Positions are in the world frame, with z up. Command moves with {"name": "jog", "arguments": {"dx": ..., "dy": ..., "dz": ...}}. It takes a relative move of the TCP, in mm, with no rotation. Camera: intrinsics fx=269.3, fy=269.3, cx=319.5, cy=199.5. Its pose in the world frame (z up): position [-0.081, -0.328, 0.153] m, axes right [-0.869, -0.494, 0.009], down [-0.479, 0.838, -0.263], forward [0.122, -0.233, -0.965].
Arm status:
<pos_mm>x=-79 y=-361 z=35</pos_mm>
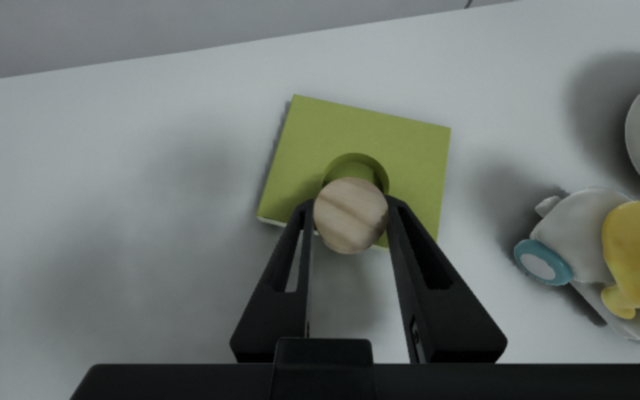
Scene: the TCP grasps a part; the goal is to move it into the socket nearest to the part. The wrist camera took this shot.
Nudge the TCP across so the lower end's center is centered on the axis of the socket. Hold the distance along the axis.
{"name": "jog", "arguments": {"dx": 6, "dy": -22, "dz": 0}}
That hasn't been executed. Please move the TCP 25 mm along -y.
{"name": "jog", "arguments": {"dx": 0, "dy": -25, "dz": 0}}
